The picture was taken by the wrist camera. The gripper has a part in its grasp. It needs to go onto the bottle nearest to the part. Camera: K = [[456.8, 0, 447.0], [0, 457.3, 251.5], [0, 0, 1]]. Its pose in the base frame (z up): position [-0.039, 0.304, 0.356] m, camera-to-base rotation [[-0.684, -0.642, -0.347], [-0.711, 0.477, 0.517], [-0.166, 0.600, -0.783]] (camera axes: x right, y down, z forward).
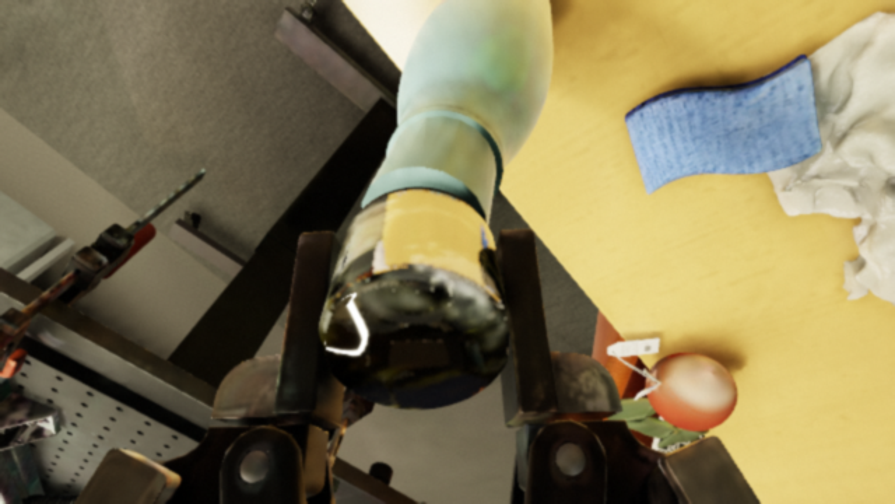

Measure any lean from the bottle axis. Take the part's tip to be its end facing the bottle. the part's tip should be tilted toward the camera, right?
yes
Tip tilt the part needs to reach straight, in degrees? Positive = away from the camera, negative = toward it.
-6.9°
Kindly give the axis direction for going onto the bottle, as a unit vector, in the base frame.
[0.00, 0.00, -1.00]
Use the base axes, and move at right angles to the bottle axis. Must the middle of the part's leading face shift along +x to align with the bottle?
Yes
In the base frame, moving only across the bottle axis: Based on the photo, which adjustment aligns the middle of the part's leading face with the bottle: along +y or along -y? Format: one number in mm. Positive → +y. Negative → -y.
-4
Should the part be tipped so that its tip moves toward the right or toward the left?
Its tip should move toward the right.
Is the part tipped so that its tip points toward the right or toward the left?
Its tip points toward the left.
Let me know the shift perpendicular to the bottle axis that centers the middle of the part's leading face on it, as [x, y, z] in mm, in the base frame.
[3.8, -4.1, 0.0]
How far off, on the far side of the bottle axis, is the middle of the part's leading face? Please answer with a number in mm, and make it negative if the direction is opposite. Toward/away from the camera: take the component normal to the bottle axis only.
5
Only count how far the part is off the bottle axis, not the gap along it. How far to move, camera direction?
5 mm toward the camera.
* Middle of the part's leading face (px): x=419, y=252
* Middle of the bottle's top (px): x=423, y=225
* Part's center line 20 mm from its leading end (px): x=419, y=304
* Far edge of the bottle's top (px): x=406, y=270
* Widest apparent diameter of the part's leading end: 145 px
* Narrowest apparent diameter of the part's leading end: 120 px
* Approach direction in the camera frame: [0.17, -0.60, 0.78]
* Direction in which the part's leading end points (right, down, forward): [-0.05, -0.56, 0.83]
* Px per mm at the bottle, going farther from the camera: 3.2
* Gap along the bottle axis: 4 mm
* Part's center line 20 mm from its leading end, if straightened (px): x=399, y=307
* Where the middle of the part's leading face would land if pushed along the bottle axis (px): x=422, y=243
